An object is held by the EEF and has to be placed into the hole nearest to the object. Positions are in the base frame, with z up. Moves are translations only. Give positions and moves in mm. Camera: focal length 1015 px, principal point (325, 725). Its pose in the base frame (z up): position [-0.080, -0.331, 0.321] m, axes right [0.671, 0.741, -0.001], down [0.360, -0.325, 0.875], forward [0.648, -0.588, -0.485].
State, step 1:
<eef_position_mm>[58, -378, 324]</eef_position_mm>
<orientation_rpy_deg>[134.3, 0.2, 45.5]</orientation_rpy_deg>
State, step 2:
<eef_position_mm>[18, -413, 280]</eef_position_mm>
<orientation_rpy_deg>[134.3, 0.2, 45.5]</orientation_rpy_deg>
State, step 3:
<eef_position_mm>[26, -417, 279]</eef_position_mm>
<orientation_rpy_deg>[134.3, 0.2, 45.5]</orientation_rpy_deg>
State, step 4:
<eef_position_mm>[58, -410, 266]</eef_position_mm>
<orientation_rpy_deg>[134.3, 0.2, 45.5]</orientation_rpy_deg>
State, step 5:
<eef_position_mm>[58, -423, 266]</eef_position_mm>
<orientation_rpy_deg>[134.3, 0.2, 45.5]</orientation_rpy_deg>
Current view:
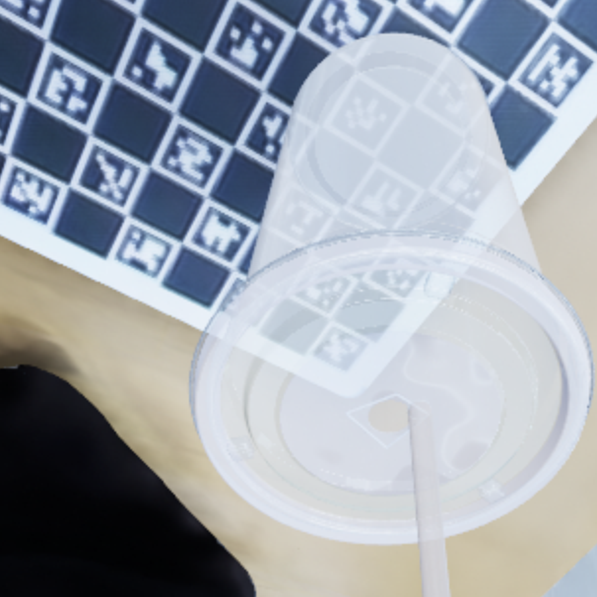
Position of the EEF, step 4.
[58, -410, 266]
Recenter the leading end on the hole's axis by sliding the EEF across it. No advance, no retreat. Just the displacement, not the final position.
[0, -11, 0]
